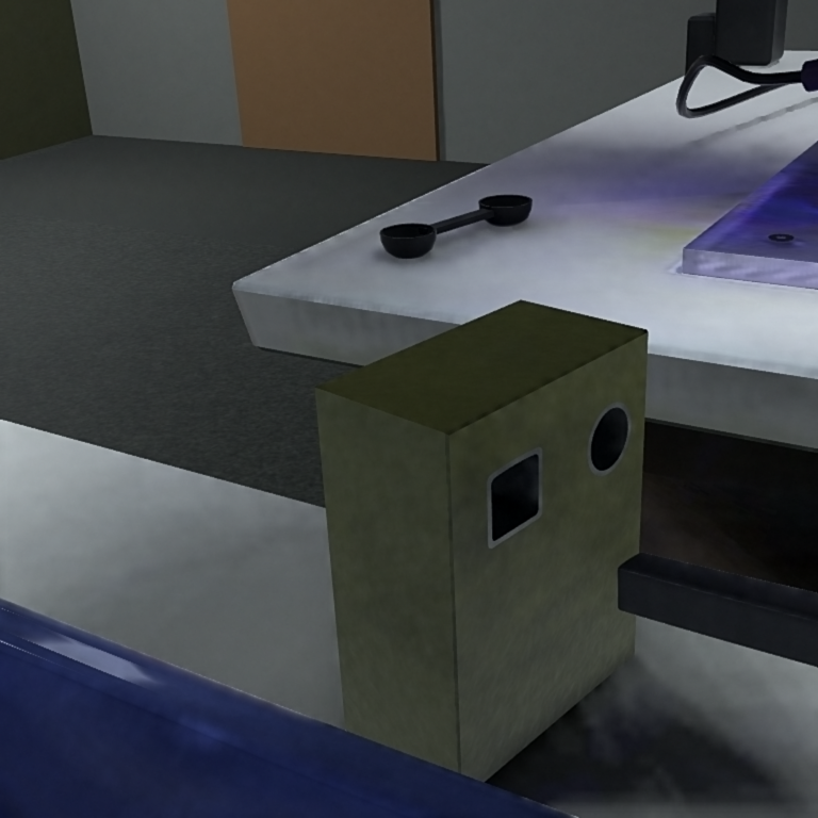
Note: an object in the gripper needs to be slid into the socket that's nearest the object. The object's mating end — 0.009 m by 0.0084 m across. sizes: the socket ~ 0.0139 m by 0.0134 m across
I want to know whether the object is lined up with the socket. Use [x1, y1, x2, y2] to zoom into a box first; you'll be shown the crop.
[410, 330, 790, 710]
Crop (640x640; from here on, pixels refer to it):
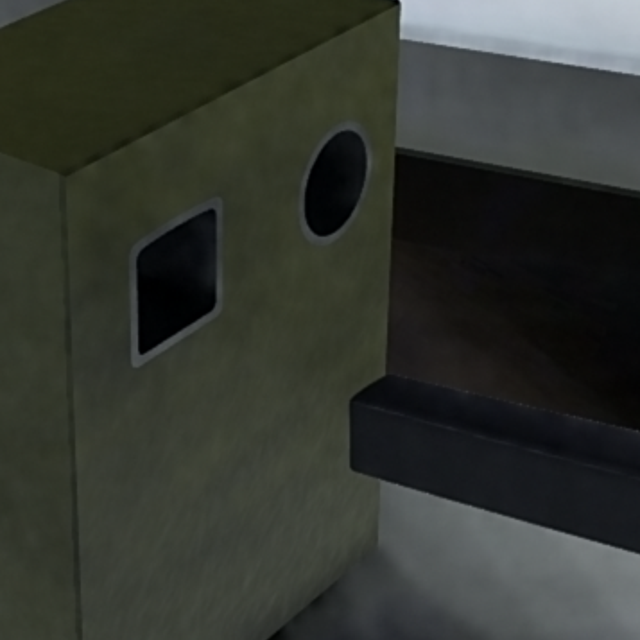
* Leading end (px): (367, 420)
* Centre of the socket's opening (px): (177, 279)
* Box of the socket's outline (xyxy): [136, 202, 216, 358]
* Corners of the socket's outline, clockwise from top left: (136, 249), (216, 202), (216, 308), (138, 358)
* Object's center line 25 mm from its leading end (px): (601, 479)
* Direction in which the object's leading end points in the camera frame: [-0.76, -0.12, 0.64]
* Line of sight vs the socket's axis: 57°
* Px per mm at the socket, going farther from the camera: 5.0
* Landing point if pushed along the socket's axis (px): (181, 344)
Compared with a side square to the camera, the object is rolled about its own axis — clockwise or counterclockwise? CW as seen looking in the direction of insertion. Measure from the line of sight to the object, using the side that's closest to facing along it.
Counterclockwise
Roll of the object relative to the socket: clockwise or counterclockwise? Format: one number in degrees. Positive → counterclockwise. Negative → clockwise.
-7
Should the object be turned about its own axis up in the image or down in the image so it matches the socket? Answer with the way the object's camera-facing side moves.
Down
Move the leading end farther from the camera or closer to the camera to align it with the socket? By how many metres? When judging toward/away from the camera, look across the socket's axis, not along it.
Closer, 0.0055 m
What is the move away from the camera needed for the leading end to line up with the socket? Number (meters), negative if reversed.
-0.0055
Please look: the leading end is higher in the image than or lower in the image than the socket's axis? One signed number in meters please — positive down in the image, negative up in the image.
0.0065
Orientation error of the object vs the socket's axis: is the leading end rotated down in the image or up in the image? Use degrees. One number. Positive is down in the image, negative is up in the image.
7
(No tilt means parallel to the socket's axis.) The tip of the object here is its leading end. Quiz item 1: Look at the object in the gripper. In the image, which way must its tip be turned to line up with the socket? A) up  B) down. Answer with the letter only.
A
